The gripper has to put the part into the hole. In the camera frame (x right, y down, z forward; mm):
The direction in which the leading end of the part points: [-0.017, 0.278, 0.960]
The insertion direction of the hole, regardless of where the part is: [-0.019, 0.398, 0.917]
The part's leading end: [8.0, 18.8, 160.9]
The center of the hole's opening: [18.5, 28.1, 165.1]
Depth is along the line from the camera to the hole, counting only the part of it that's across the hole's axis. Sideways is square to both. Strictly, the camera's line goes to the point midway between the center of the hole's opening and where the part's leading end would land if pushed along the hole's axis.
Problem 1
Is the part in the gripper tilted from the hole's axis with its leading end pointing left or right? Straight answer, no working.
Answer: left
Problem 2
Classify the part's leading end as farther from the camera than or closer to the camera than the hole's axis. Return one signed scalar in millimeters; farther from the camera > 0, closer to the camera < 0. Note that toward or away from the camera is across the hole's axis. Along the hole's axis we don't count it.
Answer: +2.8
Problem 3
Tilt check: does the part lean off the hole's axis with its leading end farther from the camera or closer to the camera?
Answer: farther
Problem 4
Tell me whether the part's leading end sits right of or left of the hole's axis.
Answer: left
